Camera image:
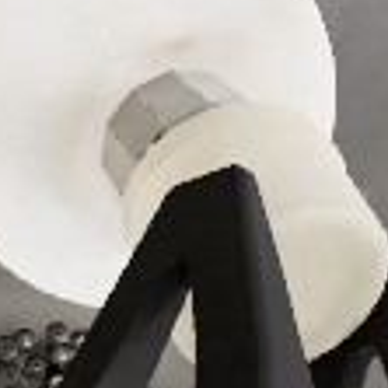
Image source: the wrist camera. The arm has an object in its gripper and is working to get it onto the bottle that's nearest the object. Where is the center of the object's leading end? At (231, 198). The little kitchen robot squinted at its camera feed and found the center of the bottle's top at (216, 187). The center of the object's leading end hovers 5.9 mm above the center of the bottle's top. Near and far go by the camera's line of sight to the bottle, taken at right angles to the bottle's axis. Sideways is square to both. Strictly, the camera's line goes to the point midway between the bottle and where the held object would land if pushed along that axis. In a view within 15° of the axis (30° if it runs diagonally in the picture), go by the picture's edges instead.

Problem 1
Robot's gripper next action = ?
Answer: Swing the object's tail end 11° to the right and 9° toward the viewer, pivoting on its leading end. Then guide it straight on.

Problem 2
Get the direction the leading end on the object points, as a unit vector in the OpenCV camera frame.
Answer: [-0.35, -0.49, 0.80]

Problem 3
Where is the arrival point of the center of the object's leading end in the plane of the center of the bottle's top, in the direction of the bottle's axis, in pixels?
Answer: (218, 185)

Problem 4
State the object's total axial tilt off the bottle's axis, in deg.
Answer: 15
